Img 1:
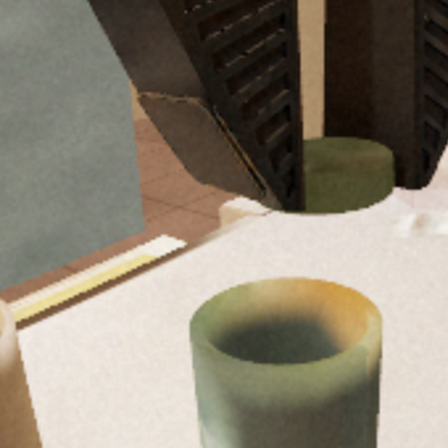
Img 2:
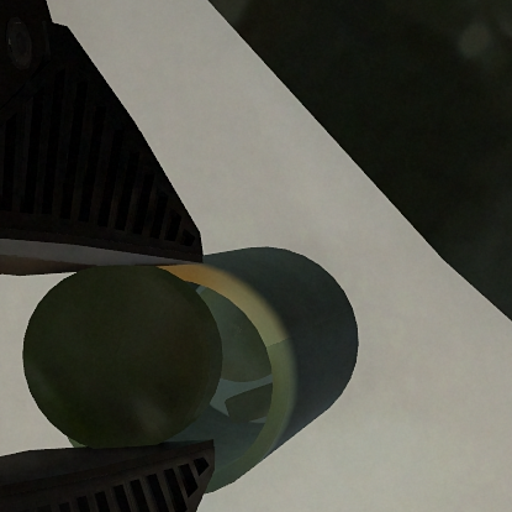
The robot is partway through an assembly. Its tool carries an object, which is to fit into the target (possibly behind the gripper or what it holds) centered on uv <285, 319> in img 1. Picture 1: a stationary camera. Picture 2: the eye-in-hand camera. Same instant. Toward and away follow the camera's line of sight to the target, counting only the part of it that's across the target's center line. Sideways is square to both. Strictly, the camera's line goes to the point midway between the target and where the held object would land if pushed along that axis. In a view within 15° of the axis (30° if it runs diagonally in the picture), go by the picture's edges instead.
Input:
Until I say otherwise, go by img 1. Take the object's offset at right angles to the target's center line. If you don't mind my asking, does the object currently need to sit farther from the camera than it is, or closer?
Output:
closer
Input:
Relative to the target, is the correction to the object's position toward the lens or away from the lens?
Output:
Toward the lens
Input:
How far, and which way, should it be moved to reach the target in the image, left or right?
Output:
7.8 mm left
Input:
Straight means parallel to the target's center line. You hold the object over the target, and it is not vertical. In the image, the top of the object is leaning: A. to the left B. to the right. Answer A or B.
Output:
A
